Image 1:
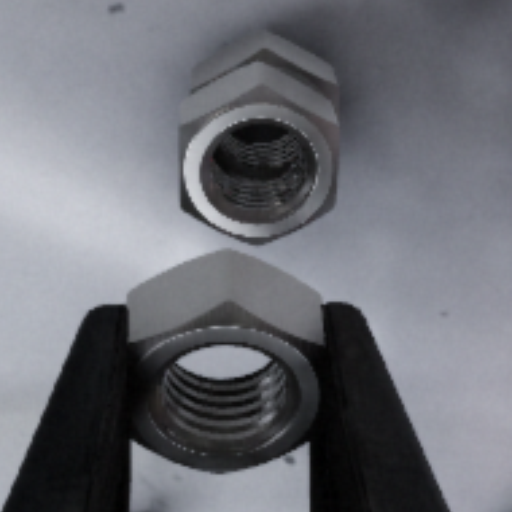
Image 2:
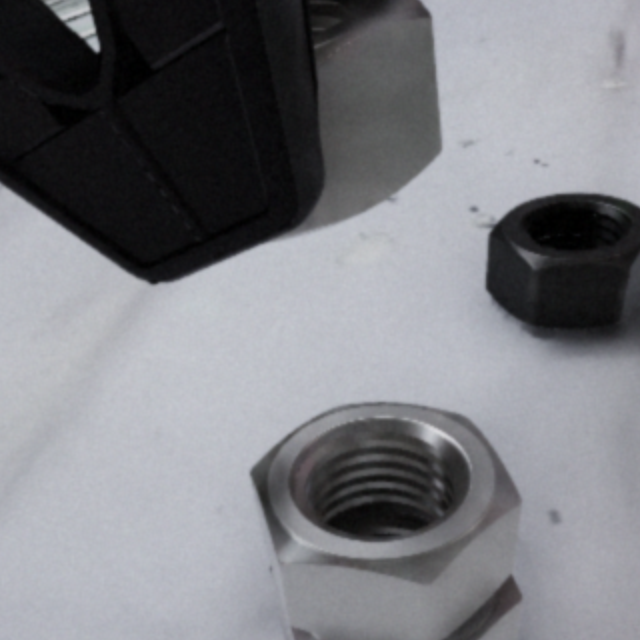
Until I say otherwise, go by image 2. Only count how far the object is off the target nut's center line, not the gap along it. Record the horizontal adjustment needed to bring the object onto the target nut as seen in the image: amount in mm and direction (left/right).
6.6 mm right
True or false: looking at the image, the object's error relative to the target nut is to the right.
False
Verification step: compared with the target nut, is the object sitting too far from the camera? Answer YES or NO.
YES
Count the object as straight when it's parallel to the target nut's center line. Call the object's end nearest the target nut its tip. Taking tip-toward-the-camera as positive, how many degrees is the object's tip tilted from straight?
2 degrees
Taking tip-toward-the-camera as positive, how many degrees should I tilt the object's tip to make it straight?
-2 degrees
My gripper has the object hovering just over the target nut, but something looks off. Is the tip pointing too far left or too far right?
Too far right.
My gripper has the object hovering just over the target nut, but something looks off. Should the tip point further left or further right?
Further left.
